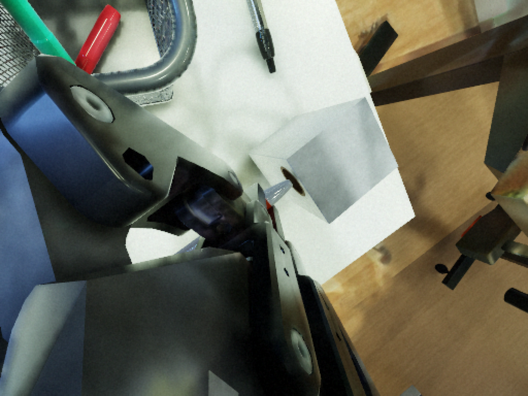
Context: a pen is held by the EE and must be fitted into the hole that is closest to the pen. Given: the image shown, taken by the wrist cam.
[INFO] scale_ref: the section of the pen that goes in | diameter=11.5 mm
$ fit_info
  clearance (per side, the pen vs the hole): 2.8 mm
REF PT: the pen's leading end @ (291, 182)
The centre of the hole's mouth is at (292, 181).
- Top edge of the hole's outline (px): (282, 169)
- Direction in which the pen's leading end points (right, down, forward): [0.81, -0.57, -0.11]
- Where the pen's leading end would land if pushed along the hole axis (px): (292, 181)
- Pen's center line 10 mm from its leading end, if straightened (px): (276, 193)
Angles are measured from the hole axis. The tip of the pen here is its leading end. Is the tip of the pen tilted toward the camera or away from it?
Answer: toward
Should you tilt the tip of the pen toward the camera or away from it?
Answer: away
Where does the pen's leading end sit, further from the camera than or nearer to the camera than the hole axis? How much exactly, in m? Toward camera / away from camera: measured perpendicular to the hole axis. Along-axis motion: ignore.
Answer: Hard to tell from this view: somewhere between 0.0030 m nearer and 0.0080 m further. A closer look or another angle would help.
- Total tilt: 12 degrees
